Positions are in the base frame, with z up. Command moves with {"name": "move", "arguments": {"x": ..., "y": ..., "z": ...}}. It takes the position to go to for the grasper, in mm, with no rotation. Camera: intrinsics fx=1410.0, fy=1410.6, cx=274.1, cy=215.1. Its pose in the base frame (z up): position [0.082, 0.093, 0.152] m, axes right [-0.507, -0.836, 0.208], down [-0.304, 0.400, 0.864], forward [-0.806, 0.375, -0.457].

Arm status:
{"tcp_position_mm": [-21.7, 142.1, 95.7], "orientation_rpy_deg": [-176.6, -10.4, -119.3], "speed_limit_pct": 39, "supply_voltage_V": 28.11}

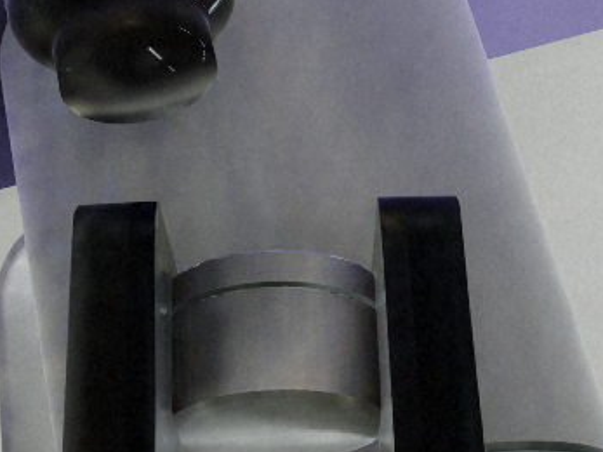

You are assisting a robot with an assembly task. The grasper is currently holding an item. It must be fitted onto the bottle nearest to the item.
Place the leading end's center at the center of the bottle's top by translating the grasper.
{"name": "move", "arguments": {"x": -13.4, "y": 147.1, "z": 71.6}}
